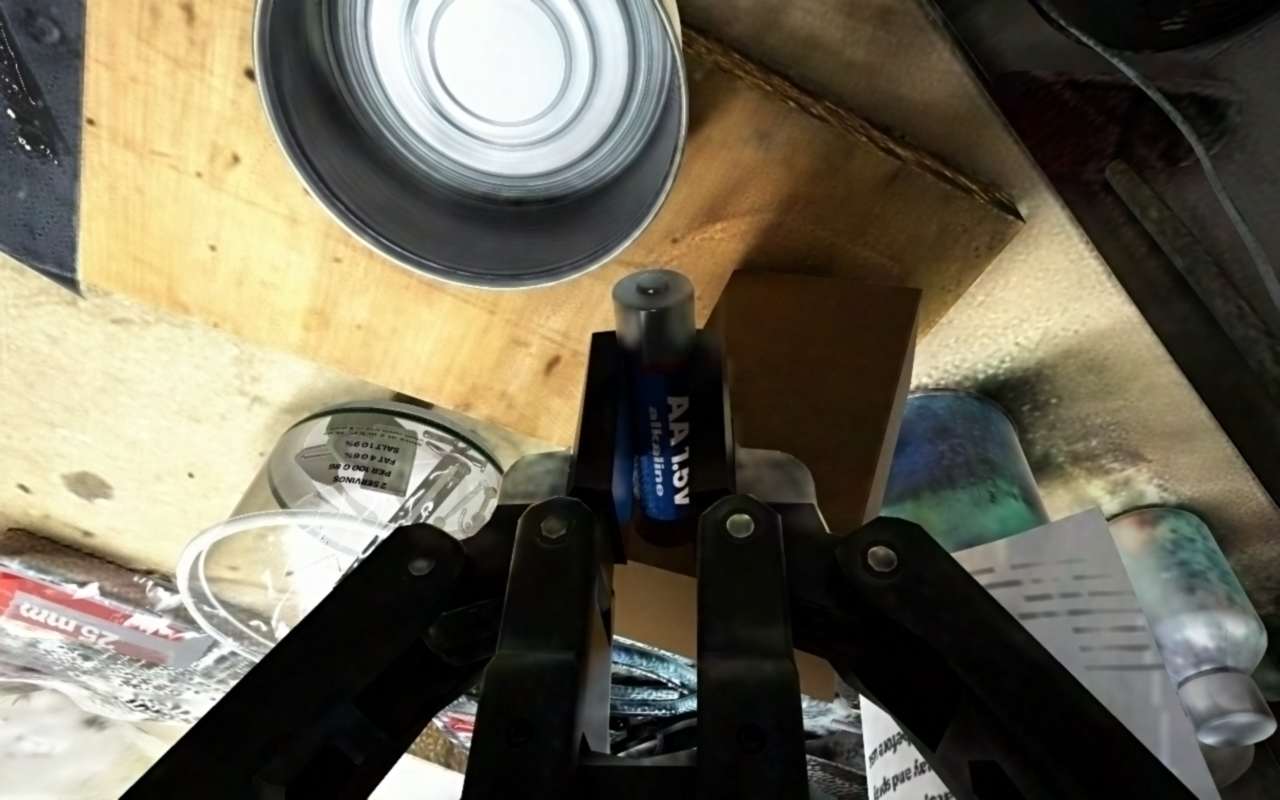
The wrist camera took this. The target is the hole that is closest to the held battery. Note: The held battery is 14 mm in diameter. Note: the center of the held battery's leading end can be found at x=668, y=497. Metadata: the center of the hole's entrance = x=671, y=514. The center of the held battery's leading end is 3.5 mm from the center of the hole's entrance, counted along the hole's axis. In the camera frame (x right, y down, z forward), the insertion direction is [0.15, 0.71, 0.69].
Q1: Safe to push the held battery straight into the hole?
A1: Not yet. Swing the held battery's tail end 5 degrees left and 7 degrees towards the camera, pivoting on its leading end. Shift the held battery 1.8 mm towards the camera. Then push it straight in.
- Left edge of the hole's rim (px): x=632, y=521
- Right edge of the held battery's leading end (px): x=702, y=492
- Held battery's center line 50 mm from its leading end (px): x=652, y=281
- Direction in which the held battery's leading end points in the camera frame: [0.08, 0.80, 0.60]
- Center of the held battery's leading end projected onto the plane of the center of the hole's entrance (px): x=670, y=507
